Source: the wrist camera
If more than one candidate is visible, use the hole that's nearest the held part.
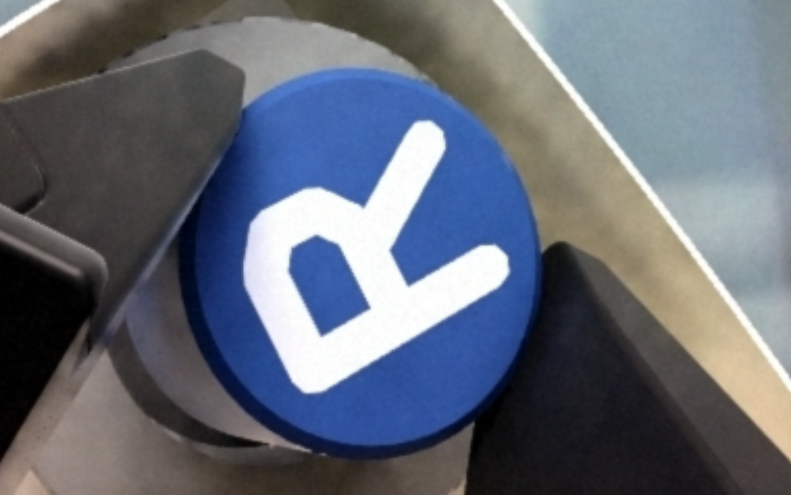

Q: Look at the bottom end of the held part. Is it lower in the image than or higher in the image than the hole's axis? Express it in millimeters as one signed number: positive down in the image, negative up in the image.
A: 0

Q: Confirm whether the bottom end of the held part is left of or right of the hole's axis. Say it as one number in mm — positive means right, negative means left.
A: 0

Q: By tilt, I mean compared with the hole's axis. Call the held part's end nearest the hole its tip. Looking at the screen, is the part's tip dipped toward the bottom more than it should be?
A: Yes

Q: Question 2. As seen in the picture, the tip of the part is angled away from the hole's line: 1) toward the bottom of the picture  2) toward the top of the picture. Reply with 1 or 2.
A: 1

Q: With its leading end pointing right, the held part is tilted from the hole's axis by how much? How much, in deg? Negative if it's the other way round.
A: -4.7

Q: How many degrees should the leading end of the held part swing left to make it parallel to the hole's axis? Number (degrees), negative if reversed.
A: -4.7
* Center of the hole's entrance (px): (270, 285)
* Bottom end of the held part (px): (272, 280)
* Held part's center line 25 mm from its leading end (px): (353, 260)
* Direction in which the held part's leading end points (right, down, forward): [-0.33, 0.26, 0.91]
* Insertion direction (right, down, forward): [-0.25, 0.24, 0.94]
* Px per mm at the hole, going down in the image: 10.8
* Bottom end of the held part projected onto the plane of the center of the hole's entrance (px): (268, 281)
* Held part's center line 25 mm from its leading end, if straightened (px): (326, 270)
